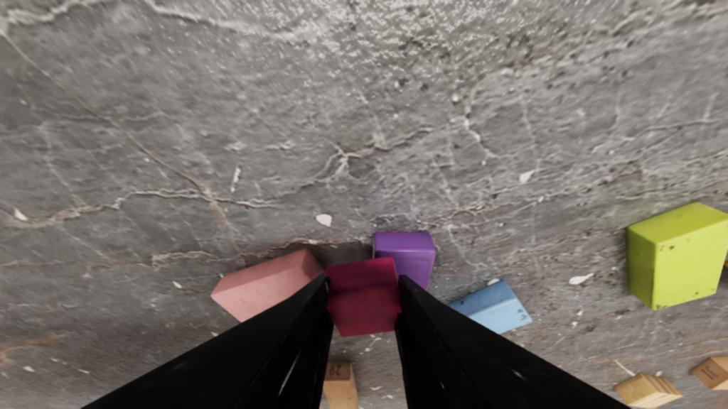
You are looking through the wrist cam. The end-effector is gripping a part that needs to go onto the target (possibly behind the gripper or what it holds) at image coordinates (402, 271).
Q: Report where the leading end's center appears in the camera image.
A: (366, 284)

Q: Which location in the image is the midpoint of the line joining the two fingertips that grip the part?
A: (364, 287)

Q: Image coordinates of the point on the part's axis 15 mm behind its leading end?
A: (366, 312)

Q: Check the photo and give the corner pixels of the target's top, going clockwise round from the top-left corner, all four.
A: (374, 249), (437, 250), (427, 291), (372, 290)

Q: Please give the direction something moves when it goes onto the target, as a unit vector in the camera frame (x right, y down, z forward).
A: [0.00, -0.51, 0.86]

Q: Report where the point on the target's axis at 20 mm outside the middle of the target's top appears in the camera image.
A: (409, 307)

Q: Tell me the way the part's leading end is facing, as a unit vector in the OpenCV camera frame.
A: [0.00, -0.48, 0.88]

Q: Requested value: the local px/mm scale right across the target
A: 1.9

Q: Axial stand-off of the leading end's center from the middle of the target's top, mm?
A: 10.1 mm

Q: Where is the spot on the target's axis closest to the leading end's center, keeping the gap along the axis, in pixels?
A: (406, 288)

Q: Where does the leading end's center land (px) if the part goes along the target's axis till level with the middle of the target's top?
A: (365, 267)

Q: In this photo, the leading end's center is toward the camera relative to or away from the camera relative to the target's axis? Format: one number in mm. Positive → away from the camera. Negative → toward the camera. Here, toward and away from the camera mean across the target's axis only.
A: -5.1

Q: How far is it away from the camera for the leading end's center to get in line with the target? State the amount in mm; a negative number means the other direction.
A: 5.1

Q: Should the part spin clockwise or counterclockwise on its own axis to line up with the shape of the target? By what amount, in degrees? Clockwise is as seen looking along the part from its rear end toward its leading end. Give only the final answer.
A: Clockwise, 13 degrees

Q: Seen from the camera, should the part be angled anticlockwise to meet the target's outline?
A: No

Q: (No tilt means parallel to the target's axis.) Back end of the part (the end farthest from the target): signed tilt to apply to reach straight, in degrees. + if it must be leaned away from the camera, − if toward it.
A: 2°

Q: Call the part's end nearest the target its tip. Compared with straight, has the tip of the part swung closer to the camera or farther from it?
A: farther

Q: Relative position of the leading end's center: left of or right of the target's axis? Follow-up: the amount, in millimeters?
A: Left, 18.6 mm

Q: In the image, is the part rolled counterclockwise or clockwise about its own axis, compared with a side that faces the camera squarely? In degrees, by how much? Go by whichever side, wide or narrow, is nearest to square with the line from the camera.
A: Counterclockwise, 12 degrees

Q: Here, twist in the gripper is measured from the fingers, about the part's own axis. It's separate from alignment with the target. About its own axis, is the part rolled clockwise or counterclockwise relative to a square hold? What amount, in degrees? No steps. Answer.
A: Counterclockwise, 12 degrees
